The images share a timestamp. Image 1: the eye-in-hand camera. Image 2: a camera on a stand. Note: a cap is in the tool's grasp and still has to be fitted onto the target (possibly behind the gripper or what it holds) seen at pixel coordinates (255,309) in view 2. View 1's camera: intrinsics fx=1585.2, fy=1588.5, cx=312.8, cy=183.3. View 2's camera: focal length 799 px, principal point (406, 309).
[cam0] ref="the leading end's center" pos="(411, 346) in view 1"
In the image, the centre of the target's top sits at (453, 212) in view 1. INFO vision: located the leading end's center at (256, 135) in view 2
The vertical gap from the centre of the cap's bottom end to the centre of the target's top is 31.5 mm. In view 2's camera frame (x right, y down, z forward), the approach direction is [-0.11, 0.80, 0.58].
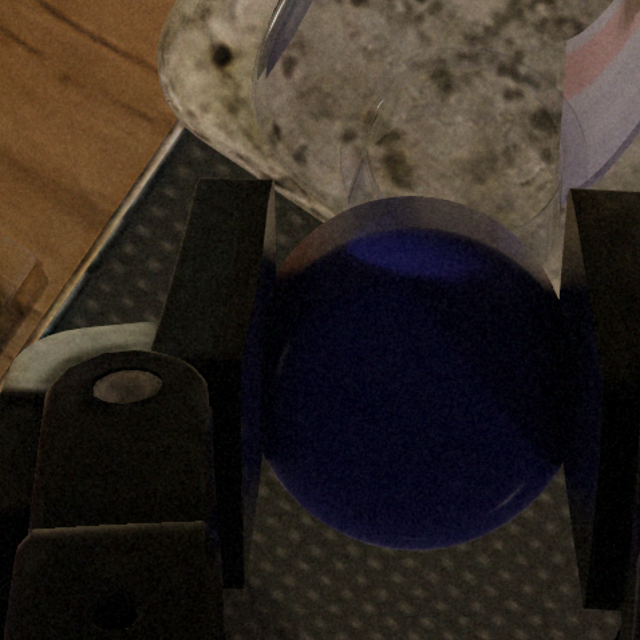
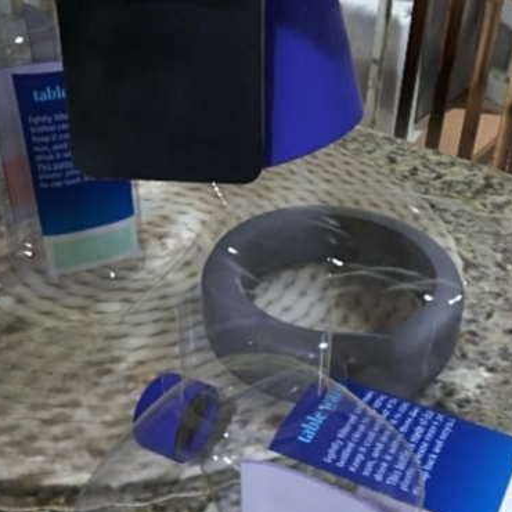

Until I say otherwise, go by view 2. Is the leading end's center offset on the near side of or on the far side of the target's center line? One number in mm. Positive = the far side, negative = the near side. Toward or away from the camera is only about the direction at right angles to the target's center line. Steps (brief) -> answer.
View 2: leading end at (256, 135), target at (255, 309)
View 1: leading end at (411, 346), target at (453, 212)
Let g be the gap along the axis, d the offset away from view 2's camera, and s the offset to the right in view 2
s ≈ 0.1 mm
In view 2 it looks 24.5 mm out along the axis: 0.8 g + 0.59 d = 24.5
In view 1 it looks -1.5 mm across the axis (right is positive): 0.98 d + 0.19 s = -1.5
Solving: g = 31.8 mm, d = -1.5 mm
Final answer: -1.5
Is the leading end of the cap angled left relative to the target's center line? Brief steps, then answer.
Leading end at (256, 135)
10 mm back along its center line: (235, 63)
If it were straight, that would be at (255, 65)
The difference has a component of 20.2 px left
At about 7.64 px/mm, that's 20.2 / 7.64 = 2.6 mm
Its tail end leans asin(2.6 / 10) = 15° that way, so its leading end points right
Final answer: No
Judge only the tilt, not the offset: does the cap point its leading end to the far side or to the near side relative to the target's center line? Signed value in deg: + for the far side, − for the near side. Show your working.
If it were straight, the cap would be seen about 66° from end-on
It's seen about 74° from end-on
Its tail end leans 74 - 66 = 8° to the far side, so its leading end points to the near side
Final answer: -8
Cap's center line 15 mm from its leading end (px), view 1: (413, 387)
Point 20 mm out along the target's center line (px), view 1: (436, 292)
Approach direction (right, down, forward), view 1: [0.17, -0.41, 0.90]
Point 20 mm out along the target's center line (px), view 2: (255, 202)
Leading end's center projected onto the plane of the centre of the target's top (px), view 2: (256, 314)
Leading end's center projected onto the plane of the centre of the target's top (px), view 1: (440, 213)
